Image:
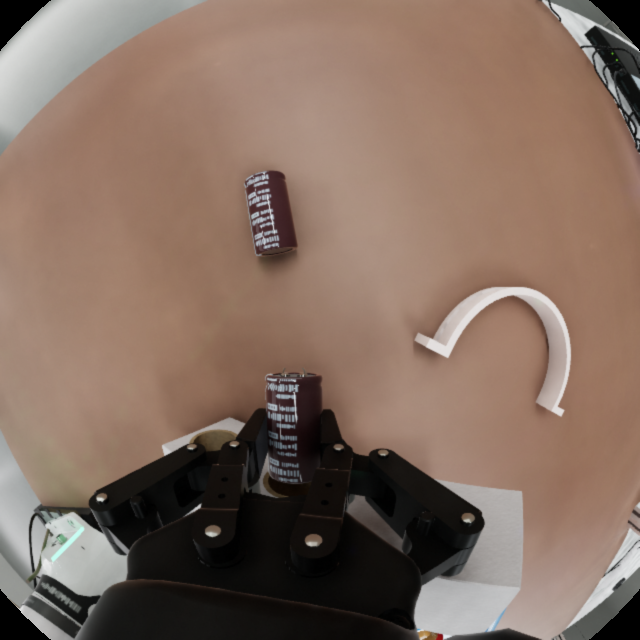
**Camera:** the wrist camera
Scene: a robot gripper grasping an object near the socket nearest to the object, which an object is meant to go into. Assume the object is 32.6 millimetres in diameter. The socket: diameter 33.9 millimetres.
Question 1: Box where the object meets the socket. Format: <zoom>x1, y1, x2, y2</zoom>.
<zoom>150, 330, 380, 560</zoom>
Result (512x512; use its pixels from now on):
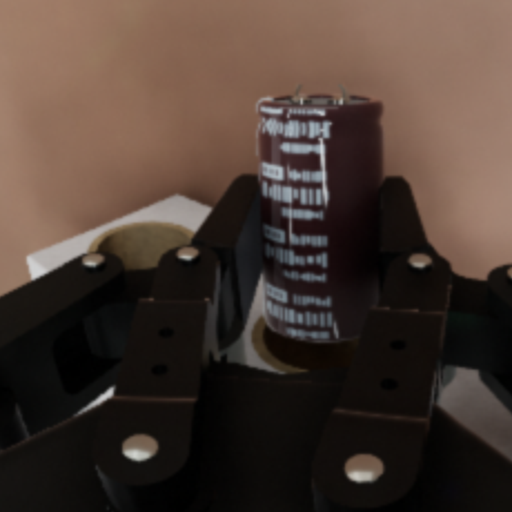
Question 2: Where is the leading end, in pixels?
(324, 318)
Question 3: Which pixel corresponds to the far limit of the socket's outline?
(323, 299)
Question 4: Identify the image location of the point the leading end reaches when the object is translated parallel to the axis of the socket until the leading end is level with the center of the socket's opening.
(325, 333)
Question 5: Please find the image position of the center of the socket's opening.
(325, 332)
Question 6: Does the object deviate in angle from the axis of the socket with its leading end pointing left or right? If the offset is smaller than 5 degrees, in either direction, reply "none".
none
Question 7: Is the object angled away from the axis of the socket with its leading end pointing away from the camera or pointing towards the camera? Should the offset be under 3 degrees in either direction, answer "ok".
Towards
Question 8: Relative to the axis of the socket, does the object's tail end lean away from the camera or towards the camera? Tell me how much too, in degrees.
11.6 degrees away
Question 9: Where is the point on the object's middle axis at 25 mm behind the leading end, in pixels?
(322, 233)
